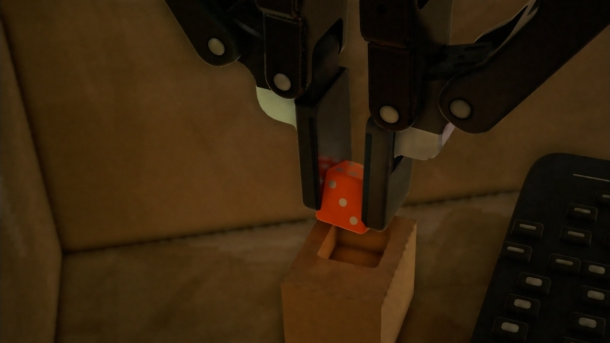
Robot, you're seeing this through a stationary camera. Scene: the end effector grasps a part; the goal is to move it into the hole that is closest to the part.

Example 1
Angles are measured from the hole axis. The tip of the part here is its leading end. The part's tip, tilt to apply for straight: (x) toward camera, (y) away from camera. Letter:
y
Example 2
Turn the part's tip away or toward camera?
away
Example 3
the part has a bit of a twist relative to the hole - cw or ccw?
cw
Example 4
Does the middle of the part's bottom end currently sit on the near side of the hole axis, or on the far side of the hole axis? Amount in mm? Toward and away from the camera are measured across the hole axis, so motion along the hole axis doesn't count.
far side, 5 mm
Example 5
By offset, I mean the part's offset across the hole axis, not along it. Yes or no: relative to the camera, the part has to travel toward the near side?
Yes
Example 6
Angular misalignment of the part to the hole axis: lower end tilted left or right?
left
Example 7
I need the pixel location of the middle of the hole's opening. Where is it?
x=355, y=243
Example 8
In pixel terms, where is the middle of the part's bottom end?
x=348, y=221
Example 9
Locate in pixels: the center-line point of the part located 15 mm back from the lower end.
x=358, y=171
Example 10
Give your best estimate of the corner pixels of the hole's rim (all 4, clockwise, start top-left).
x=335, y=219, x=393, y=230, x=376, y=268, x=315, y=256
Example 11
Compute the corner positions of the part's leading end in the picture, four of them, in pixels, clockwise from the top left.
x=313, y=219, x=335, y=206, x=382, y=222, x=362, y=236
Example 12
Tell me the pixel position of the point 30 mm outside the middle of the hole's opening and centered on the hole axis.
x=354, y=155
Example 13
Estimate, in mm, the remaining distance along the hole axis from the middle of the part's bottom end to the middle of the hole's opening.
4 mm
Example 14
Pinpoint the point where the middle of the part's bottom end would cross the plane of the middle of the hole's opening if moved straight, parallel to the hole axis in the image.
x=348, y=232
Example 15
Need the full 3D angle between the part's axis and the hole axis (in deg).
21°
